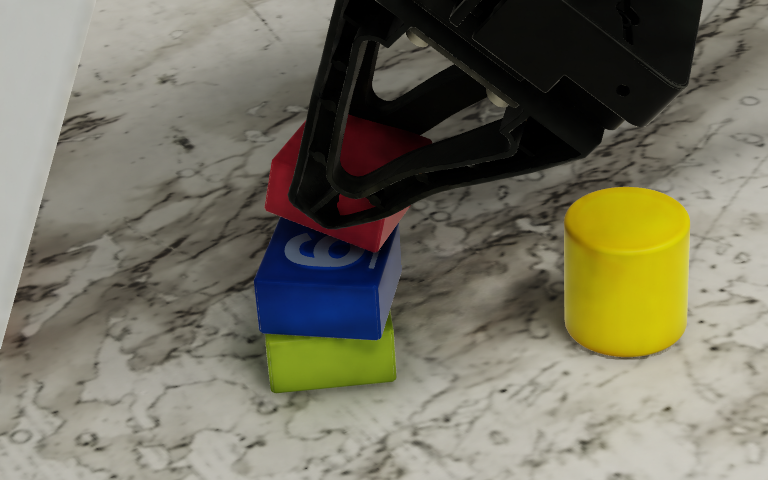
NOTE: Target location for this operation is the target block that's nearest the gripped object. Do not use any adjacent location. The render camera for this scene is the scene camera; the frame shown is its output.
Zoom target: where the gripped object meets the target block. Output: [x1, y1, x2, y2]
[180, 40, 480, 340]
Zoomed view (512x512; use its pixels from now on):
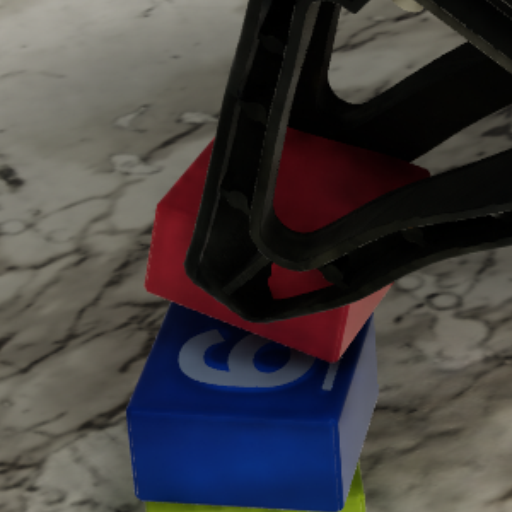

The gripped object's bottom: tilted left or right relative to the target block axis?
left

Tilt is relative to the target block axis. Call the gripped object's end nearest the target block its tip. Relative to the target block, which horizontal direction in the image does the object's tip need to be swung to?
Right

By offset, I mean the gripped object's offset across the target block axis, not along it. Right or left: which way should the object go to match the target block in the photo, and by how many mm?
Left, 5 mm

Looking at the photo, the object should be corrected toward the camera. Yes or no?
Yes

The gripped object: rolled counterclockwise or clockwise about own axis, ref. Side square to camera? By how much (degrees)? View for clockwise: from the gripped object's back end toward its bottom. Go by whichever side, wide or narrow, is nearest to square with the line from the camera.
clockwise, 17 deg

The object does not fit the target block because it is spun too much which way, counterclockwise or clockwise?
clockwise

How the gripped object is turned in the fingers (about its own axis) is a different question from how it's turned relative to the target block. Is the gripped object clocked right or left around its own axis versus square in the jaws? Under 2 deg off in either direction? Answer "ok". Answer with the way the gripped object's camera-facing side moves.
left

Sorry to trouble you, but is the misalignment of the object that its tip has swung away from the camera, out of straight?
Yes

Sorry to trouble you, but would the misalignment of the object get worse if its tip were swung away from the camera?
Yes
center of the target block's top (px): (251,355)
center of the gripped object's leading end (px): (280,273)
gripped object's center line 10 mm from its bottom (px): (291,216)
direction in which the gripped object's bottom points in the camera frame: [-0.16, 0.78, 0.61]
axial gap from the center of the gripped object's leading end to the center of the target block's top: 5 mm
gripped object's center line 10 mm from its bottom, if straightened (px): (275,212)
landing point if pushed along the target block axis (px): (282,304)
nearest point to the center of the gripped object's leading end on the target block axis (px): (248,324)
